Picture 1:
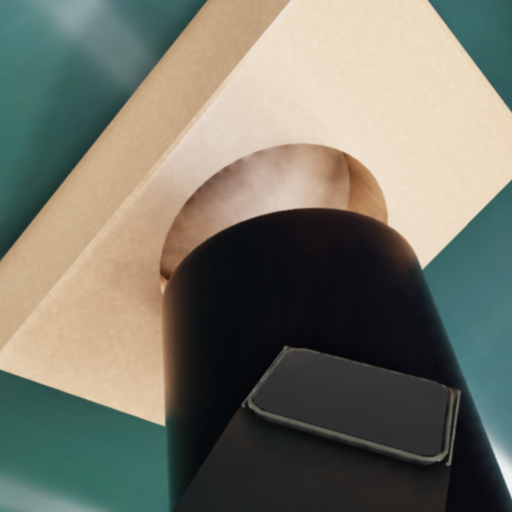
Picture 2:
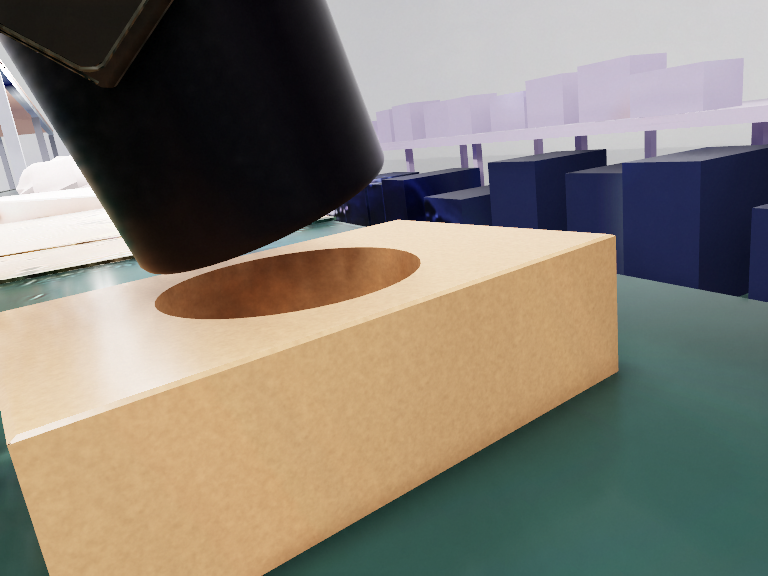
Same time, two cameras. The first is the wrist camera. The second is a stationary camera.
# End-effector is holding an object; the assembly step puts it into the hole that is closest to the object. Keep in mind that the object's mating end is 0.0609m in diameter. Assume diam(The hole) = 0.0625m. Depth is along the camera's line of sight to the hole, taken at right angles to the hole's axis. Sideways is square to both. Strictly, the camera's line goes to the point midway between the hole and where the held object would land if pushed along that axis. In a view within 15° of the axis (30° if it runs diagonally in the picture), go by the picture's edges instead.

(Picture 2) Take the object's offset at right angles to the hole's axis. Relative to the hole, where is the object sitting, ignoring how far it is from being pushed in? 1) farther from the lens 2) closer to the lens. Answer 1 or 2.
1

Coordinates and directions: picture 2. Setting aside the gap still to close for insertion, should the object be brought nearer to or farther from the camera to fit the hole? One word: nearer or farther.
nearer

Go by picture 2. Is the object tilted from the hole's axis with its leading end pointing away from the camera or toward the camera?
away
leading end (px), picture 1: (291, 299)
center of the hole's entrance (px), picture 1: (280, 256)
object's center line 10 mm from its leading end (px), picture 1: (299, 334)
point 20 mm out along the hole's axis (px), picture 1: (310, 303)
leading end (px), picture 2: (264, 206)
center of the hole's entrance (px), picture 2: (291, 276)
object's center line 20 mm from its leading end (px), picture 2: (224, 124)
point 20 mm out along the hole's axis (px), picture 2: (277, 193)
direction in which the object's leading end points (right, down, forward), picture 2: [0.35, 0.84, 0.42]
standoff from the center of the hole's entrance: 17.3 mm
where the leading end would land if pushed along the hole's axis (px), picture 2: (276, 277)
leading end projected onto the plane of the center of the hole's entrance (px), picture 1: (266, 259)
